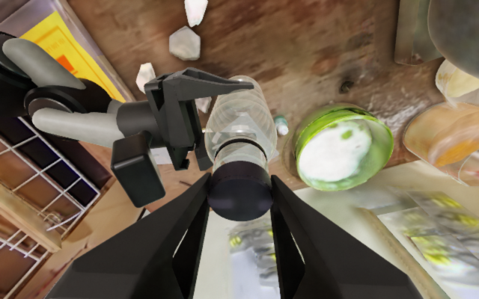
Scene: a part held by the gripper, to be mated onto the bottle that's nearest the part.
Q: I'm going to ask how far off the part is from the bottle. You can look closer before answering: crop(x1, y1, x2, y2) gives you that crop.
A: crop(180, 110, 300, 230)
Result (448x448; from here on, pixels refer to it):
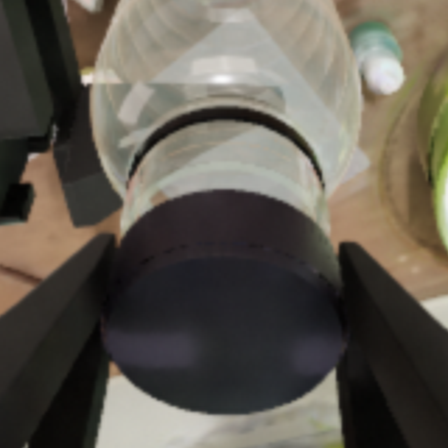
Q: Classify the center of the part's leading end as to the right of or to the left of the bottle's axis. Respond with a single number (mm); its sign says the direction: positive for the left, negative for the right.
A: 0
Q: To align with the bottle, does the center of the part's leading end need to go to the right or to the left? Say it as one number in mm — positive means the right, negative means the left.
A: 0
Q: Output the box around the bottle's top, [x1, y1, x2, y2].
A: [122, 161, 328, 318]
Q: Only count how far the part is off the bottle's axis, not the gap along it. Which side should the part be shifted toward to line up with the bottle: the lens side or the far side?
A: the lens side
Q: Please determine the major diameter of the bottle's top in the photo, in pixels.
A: 206 px
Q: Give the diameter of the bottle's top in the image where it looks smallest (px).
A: 156 px
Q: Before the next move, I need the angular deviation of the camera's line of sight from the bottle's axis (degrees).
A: 41.3°
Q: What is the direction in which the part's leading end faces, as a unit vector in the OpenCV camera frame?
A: [0.02, -0.54, 0.84]
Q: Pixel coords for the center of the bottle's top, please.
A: [225, 247]
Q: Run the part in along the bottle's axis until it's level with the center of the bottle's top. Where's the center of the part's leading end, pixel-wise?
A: [225, 254]
